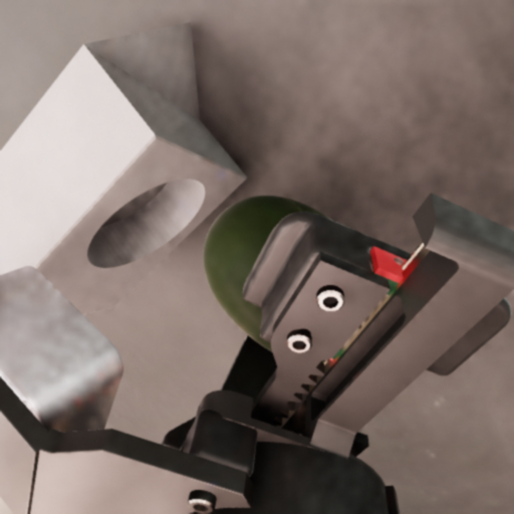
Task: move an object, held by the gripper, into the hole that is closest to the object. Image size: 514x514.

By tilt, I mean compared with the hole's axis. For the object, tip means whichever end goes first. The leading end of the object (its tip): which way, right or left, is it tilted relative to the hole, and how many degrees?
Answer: Left, 12°

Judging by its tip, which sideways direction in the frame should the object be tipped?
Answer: Right

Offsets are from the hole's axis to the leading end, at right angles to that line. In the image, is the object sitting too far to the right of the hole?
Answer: Yes

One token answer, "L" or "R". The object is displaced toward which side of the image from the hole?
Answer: R

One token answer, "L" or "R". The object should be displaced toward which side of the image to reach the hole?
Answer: L

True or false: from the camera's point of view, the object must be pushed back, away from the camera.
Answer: False

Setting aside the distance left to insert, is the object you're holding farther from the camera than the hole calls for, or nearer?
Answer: Farther

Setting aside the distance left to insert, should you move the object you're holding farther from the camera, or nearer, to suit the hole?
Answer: Nearer
